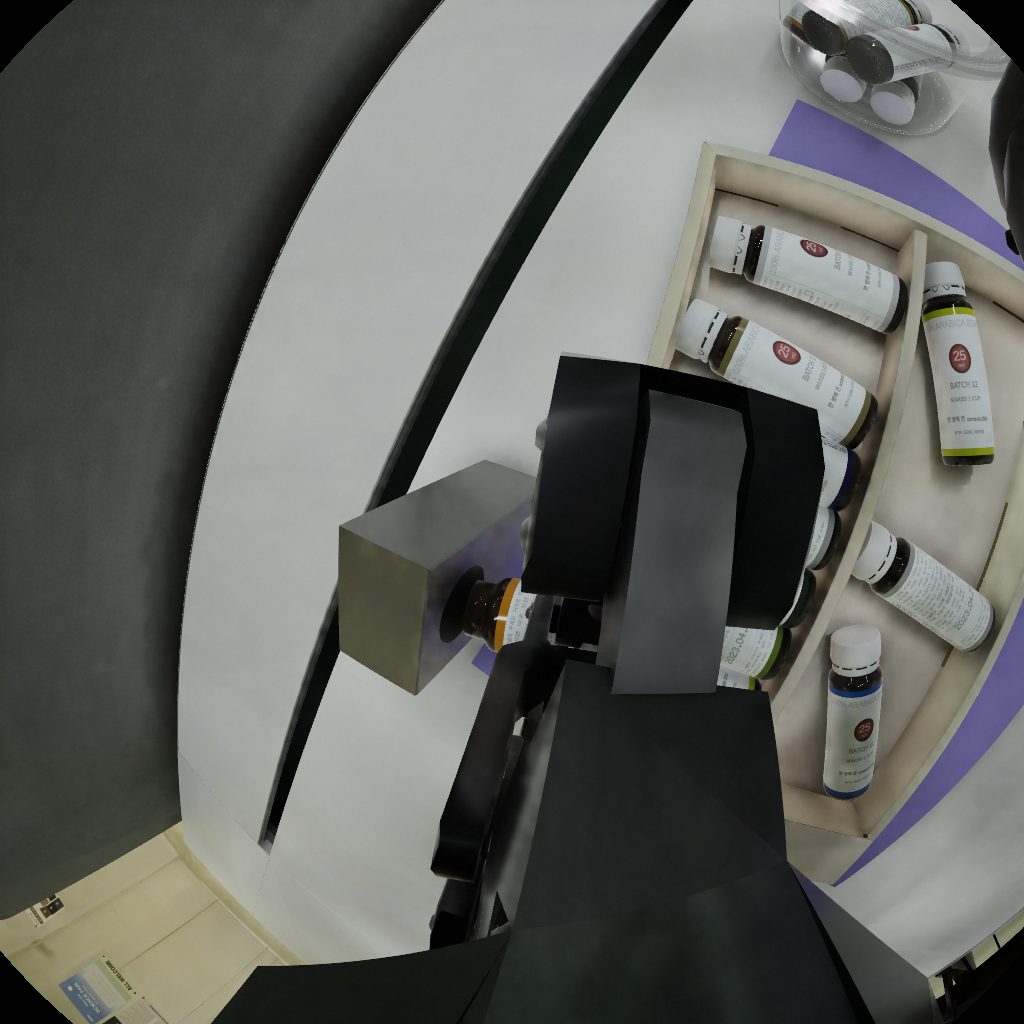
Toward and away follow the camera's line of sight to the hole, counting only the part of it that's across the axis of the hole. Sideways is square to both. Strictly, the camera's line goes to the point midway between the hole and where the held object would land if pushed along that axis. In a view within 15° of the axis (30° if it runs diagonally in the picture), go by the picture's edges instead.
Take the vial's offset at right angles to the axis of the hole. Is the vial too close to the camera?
No.

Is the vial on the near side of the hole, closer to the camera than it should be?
No

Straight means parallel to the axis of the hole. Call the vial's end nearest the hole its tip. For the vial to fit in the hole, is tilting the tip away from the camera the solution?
Yes

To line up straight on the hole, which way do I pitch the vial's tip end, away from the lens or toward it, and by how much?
Away from the lens, 3°

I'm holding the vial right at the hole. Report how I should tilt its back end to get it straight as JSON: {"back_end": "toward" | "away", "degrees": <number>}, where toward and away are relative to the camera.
{"back_end": "toward", "degrees": 3}

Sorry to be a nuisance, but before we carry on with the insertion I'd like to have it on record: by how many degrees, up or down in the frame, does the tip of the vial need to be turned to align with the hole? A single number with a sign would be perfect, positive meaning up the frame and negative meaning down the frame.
+11°
